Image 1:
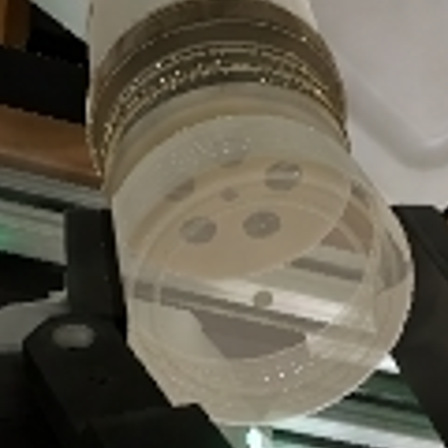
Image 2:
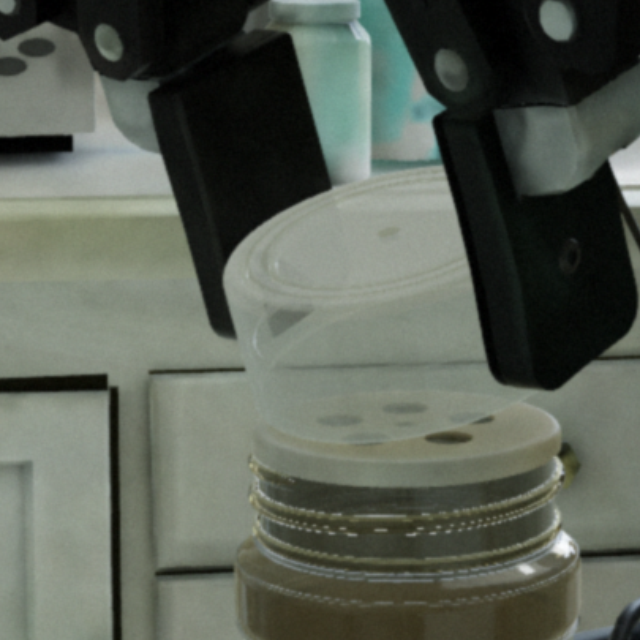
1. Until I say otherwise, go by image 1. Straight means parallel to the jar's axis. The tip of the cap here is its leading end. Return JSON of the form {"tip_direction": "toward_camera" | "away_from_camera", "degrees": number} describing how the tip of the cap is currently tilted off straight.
{"tip_direction": "away_from_camera", "degrees": 17}
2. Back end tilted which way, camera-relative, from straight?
Toward the camera.
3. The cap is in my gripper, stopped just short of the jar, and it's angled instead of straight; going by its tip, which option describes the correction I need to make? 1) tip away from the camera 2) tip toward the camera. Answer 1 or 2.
2
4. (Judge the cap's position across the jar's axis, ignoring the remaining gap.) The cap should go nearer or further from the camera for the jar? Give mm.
Nearer, 4.3 mm.
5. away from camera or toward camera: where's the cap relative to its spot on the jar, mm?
away from camera, 4.3 mm
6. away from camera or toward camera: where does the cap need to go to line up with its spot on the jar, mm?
toward camera, 4.3 mm
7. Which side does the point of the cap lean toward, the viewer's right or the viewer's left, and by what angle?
The viewer's left, 5°
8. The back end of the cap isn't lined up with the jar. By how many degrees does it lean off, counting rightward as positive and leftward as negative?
+5°
